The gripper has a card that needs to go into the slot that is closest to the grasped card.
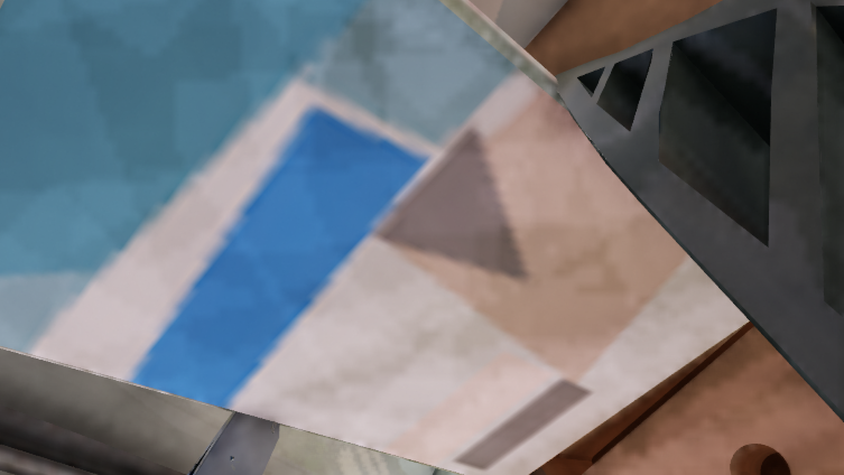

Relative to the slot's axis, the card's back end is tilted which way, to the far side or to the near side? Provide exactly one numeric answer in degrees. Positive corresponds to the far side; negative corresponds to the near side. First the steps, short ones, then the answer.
Leading end at x=627, y=389
50 mm back along its center line: x=432, y=293
If it were straight, that would be at x=492, y=338
The difference has a component of 80.9 px to the far side
At about 6.3 px/mm, that's 80.9 / 6.3 = 12.8 mm
Its back end leans asin(12.8 / 50) = 15° that way, so its leading end points to the near side
=> 15
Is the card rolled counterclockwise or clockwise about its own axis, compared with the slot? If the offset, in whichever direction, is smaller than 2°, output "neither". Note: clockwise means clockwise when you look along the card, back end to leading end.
Clockwise
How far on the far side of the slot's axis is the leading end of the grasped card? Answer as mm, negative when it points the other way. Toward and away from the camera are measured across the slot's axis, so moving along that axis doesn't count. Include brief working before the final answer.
Leading end at x=627, y=389, slot at x=664, y=369
Gap along the axis ≈ 14.2 mm
Pushed straight in, it lands at x=651, y=397
Its miss has a component of 1.7 px to the far side
Scale that way ≈ 5.24 px/mm
Offset = 1.7 / 5.24 = 0.3 mm
=> 0.3
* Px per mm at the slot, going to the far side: 5.2
